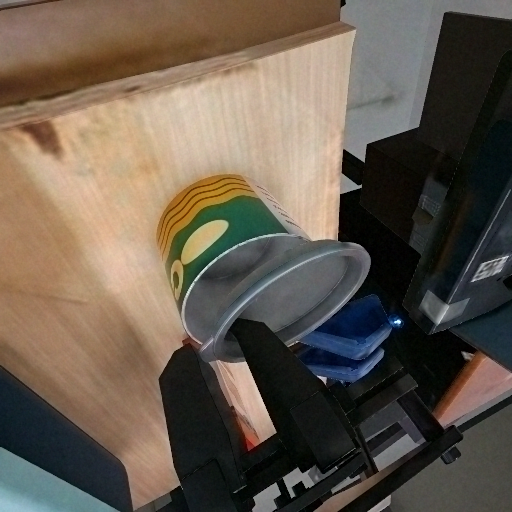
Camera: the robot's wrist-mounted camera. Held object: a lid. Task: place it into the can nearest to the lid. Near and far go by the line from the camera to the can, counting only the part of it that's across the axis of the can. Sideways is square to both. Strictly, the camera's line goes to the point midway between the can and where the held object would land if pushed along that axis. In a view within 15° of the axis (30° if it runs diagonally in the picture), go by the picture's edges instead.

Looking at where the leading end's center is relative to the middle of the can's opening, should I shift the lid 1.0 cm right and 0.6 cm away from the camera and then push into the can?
No. That move goes the wrong way. Swing the lid's rear end 13 degrees toward the camera, pivoting on its leading end. Shift the lid 1.0 cm left and 0.6 cm away from the camera. Then slide it straight in.
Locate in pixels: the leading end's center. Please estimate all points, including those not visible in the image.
(283, 293)
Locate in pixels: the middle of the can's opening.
(258, 298)
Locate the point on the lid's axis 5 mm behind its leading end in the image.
(290, 303)
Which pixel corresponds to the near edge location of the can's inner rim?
(227, 252)
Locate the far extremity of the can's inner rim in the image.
(280, 331)
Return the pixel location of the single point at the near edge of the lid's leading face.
(266, 260)
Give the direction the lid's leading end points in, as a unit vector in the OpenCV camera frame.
[-0.47, -0.72, 0.51]
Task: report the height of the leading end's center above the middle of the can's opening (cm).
0.9 cm
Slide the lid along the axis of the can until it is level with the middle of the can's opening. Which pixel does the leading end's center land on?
(273, 277)
